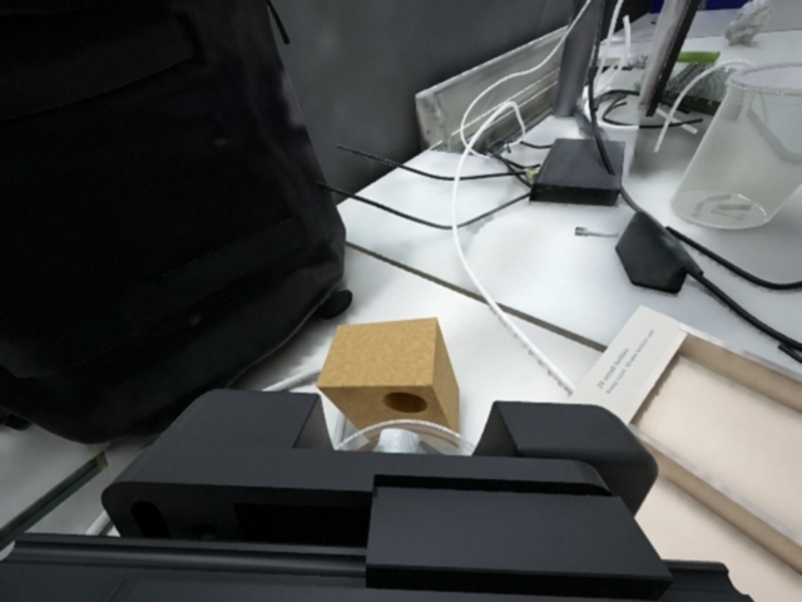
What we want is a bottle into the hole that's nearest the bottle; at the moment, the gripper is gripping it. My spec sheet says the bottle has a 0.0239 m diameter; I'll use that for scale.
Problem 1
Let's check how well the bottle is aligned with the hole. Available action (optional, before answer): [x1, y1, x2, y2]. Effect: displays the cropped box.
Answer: [340, 330, 470, 460]
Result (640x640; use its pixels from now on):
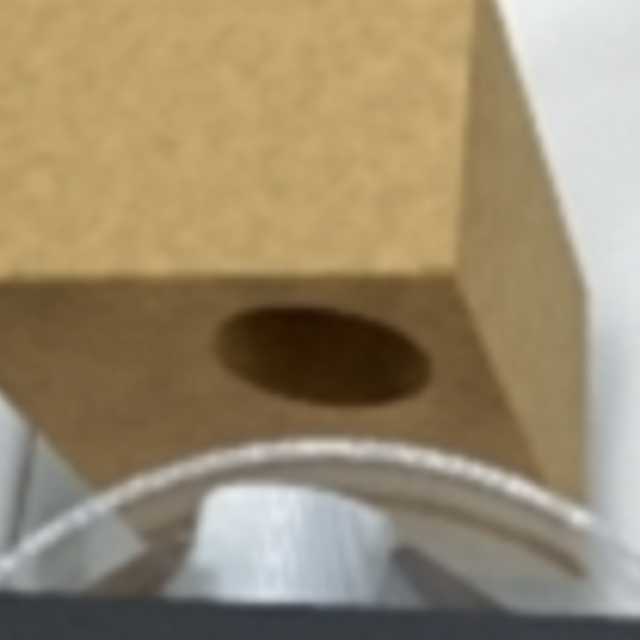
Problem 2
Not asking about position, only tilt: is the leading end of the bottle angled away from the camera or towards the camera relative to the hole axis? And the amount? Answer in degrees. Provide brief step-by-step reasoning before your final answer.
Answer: If it were straight, the bottle would be seen about 71° from end-on
It's seen about 76° from end-on
Its rear end leans 76 - 71 = 5° away from the camera, so its leading end points towards the camera
Answer: Towards, 5°
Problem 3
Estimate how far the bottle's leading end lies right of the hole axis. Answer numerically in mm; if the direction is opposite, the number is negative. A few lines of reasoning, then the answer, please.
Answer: Leading end at [297, 510], hole at [320, 359]
Gap along the axis ≈ 16.6 mm
Pushed straight in, it lands at [317, 365]
Its miss has a component of 2.5 px left
Scale that way ≈ 8.55 px/mm
Offset = 2.5 / 8.55 = 0.3 mm
Answer: -0.3
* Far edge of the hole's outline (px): [314, 404]
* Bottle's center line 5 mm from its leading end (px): [291, 559]
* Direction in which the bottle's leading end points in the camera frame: [0.13, -0.78, 0.62]
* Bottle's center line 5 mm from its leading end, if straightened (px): [291, 558]
